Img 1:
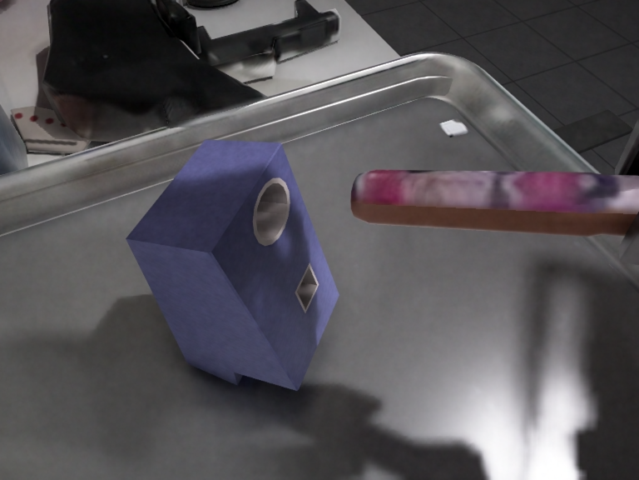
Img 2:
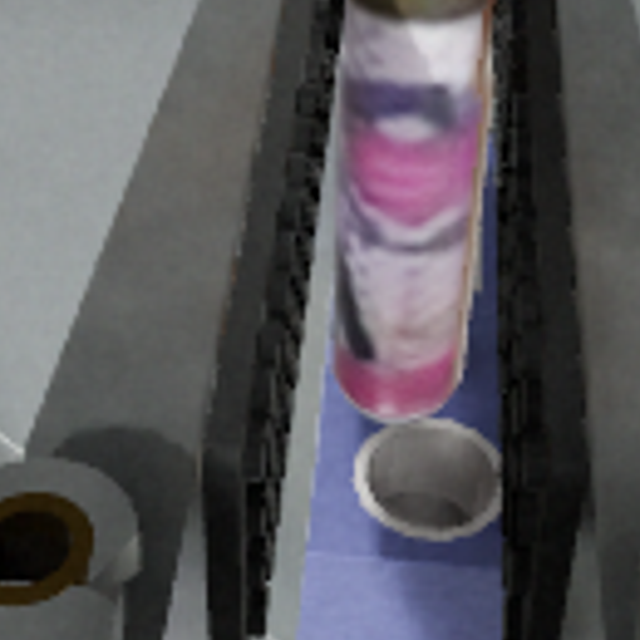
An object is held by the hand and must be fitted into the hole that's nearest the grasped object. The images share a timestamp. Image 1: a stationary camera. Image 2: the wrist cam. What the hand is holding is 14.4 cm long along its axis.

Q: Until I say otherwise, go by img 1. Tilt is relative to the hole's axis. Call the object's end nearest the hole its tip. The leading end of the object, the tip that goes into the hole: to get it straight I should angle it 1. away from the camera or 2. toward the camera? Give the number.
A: 1
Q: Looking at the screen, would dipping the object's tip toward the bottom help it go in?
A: No
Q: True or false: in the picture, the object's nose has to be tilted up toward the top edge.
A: True
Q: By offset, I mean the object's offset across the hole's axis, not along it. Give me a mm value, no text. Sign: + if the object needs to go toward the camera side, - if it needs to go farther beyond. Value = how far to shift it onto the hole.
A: 3.1
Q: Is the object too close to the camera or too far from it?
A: Too far
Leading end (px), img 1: (357, 195)
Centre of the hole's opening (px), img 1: (272, 211)
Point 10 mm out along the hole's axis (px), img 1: (301, 214)
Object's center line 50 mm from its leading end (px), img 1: (552, 202)
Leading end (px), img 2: (396, 385)
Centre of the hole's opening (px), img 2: (431, 476)
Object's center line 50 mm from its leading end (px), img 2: (412, 123)
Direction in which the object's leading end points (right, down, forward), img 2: [-0.06, 0.73, 0.68]
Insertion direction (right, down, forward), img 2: [-0.11, 0.73, 0.67]
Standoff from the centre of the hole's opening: 25.7 mm
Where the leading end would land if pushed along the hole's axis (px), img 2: (379, 489)
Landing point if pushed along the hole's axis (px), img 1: (279, 188)
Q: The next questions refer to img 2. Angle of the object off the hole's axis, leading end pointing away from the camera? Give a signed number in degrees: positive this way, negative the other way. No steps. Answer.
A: 1
